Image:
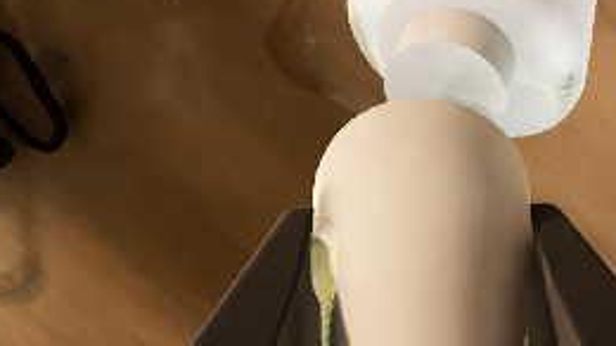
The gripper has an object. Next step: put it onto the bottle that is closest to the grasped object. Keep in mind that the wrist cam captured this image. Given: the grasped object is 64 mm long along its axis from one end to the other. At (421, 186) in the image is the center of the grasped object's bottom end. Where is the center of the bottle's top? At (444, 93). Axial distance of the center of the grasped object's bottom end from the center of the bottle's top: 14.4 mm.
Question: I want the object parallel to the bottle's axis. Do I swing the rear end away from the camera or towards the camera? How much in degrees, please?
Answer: away, 10°
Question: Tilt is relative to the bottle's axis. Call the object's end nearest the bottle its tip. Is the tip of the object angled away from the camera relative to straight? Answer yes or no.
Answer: yes
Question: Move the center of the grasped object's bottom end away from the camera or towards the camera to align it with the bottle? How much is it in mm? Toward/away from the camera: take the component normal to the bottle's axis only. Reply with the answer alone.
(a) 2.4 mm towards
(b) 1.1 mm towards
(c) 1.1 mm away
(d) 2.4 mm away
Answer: a
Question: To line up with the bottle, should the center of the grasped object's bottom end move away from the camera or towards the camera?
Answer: towards
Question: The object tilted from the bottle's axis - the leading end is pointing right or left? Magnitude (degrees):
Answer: left, 11°
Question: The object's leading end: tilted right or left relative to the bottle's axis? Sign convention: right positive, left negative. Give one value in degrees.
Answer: -11
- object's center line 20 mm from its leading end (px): (421, 311)
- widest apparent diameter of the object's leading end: 211 px
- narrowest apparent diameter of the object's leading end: 175 px
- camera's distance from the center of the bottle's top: 12.6 cm
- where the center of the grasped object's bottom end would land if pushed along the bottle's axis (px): (448, 110)
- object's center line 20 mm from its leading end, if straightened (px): (374, 325)
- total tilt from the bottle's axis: 15°
